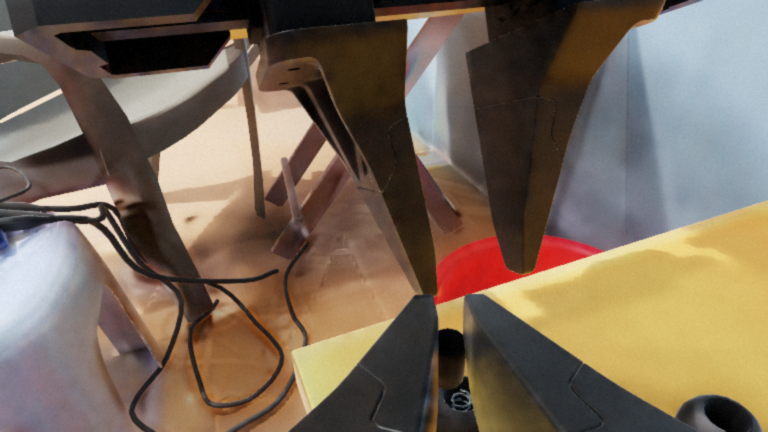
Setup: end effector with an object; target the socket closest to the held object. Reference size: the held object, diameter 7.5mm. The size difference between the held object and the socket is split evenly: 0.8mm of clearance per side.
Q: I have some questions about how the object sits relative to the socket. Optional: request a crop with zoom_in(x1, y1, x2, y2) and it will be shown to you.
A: zoom_in(360, 292, 500, 432)
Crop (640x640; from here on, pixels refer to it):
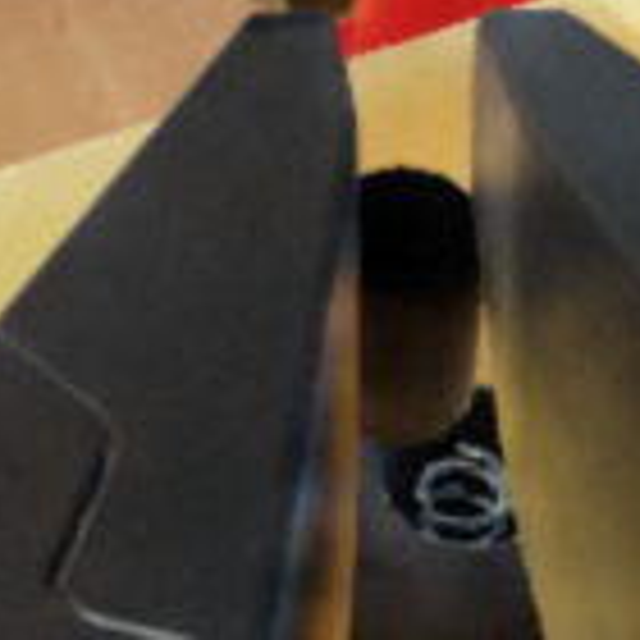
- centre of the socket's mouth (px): [467, 466]
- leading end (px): [396, 380]
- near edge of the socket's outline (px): [464, 541]
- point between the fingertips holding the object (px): [389, 119]
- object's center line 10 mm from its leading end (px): [404, 261]
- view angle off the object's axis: 32°
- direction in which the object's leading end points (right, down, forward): [0.04, 0.76, 0.65]
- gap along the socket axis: 7.9 mm
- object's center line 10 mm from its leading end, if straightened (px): [401, 235]
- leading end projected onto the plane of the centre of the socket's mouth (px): [392, 486]

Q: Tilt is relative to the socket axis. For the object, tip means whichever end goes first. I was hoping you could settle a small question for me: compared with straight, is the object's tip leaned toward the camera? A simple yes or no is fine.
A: No

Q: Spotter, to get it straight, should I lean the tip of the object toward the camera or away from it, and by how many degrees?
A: Toward the camera, 9°

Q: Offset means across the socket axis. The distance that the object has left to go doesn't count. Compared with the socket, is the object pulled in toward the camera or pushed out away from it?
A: Pulled in

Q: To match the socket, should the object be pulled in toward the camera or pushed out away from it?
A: Pushed out
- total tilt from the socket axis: 9°
